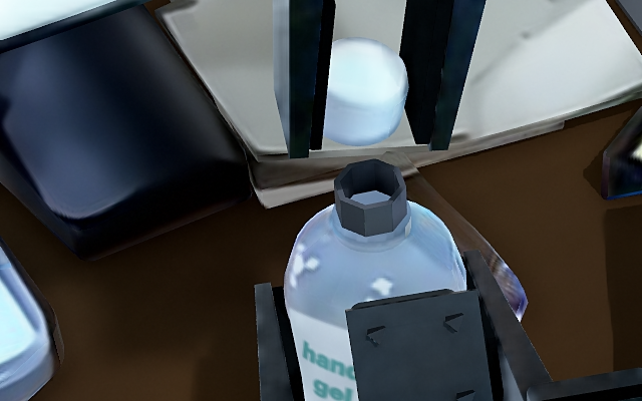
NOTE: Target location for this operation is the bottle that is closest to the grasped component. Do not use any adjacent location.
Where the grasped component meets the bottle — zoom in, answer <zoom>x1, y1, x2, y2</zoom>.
<zoom>180, 0, 470, 290</zoom>
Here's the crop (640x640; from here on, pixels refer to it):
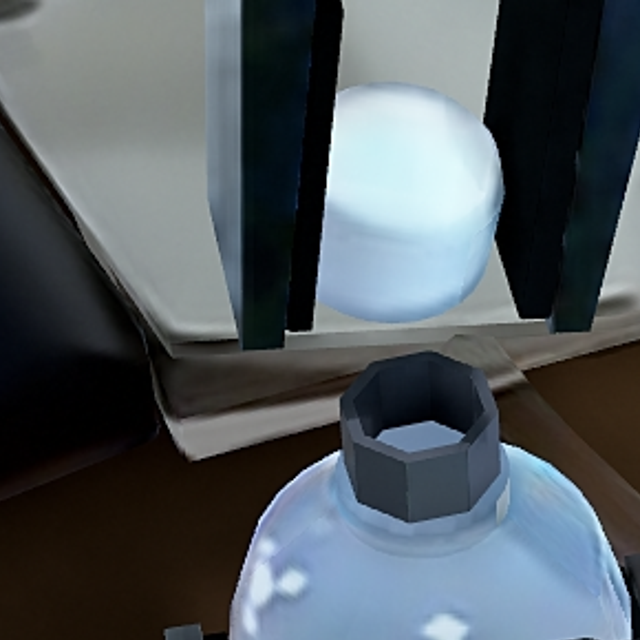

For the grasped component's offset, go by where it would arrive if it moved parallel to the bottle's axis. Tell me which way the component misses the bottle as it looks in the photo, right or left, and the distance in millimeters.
Left, 2.6 millimeters

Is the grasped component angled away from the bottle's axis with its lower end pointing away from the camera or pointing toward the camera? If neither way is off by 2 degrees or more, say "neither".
away

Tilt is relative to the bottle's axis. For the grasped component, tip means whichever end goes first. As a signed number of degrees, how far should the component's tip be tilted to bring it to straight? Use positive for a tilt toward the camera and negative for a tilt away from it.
+9.9°

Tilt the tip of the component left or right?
Right

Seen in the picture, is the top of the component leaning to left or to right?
right

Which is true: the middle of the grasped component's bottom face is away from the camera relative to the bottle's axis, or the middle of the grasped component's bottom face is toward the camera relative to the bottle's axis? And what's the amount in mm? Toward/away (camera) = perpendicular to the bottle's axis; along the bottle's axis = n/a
toward, 2.9 mm

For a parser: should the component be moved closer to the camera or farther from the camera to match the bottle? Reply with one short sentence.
It should be moved farther from the camera.

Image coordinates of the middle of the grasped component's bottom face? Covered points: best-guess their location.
[382, 237]

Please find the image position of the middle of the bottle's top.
[418, 404]

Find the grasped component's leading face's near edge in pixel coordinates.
[384, 323]

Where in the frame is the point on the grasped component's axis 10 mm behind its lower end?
[395, 173]

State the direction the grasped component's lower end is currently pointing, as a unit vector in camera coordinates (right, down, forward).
[-0.11, 0.58, 0.80]

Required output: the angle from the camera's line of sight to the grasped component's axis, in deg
39.8 degrees

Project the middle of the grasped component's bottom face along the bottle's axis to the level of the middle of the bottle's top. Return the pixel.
[395, 425]

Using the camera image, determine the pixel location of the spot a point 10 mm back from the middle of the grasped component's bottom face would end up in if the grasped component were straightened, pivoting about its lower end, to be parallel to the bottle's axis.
[377, 161]
